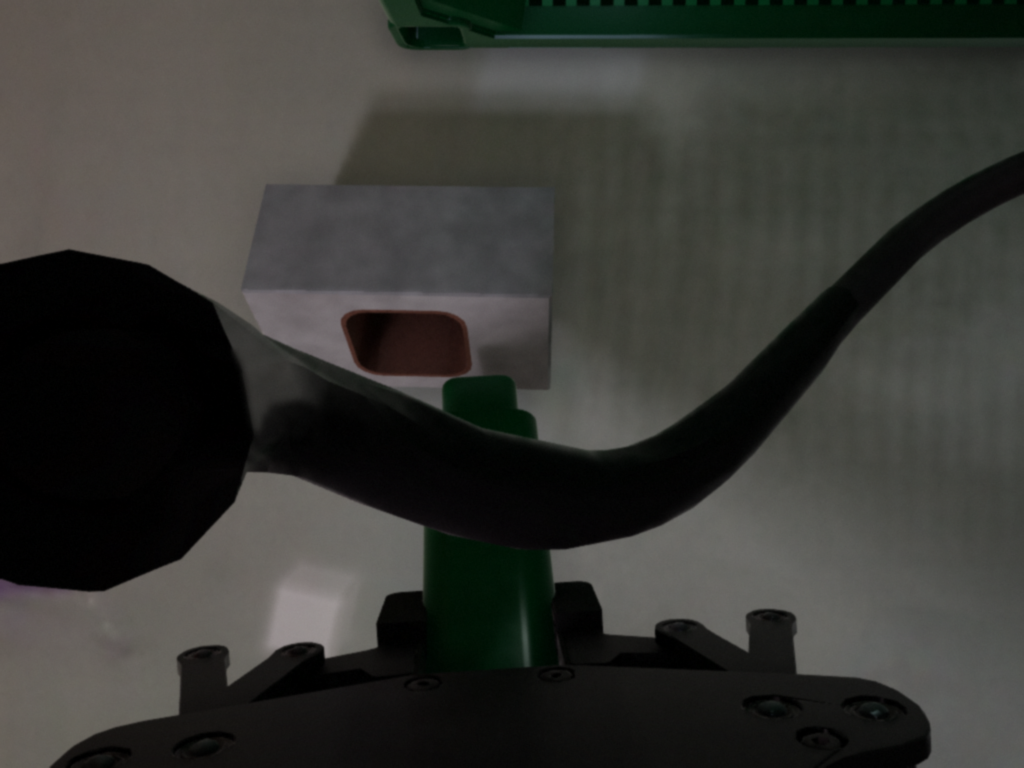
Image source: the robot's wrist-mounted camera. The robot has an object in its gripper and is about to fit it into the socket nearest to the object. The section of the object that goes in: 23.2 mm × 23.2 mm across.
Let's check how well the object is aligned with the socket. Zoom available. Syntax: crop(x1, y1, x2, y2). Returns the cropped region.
crop(130, 158, 740, 768)
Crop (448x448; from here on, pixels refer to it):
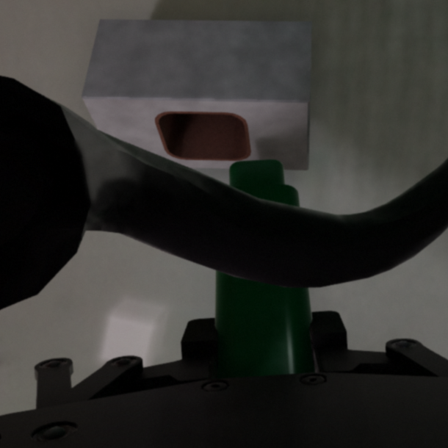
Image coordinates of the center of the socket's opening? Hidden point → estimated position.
(204,137)
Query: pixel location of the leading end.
(257,177)
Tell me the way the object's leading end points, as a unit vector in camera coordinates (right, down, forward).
[-0.06, -0.71, 0.70]
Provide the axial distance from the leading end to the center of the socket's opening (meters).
0.0136 m
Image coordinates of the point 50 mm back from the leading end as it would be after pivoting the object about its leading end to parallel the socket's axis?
(245,343)
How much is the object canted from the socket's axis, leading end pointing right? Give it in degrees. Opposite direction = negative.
-4
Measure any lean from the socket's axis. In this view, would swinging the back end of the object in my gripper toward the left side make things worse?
No
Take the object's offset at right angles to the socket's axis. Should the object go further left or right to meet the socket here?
left
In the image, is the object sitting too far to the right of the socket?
Yes
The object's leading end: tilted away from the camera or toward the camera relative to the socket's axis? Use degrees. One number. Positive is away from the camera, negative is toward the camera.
15
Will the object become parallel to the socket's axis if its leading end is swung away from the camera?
No
